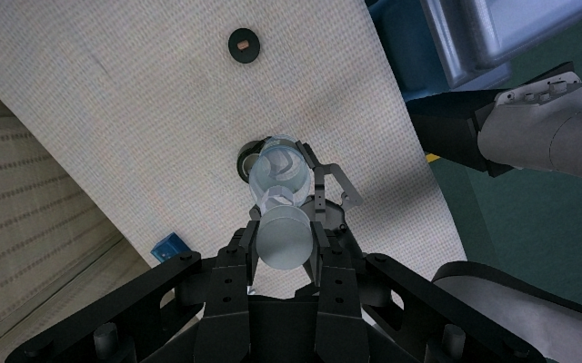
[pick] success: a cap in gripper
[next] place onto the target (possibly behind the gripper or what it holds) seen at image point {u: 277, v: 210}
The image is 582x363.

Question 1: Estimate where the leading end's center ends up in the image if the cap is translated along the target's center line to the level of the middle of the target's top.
(285, 210)
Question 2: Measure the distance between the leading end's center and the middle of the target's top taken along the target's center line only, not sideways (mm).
28.2 mm
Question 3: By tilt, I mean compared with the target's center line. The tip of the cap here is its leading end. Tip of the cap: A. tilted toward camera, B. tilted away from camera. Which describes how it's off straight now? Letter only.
B
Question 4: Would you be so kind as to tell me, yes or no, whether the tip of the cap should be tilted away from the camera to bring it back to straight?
No
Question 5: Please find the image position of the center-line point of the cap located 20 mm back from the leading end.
(284, 243)
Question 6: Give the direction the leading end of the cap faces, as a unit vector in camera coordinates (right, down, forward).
[-0.02, -0.19, 0.98]
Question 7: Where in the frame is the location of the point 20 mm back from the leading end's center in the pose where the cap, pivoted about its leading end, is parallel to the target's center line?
(284, 247)
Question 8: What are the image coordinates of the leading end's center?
(284, 229)
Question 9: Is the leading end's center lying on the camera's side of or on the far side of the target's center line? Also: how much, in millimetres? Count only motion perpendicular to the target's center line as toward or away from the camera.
camera's side, 0.3 mm
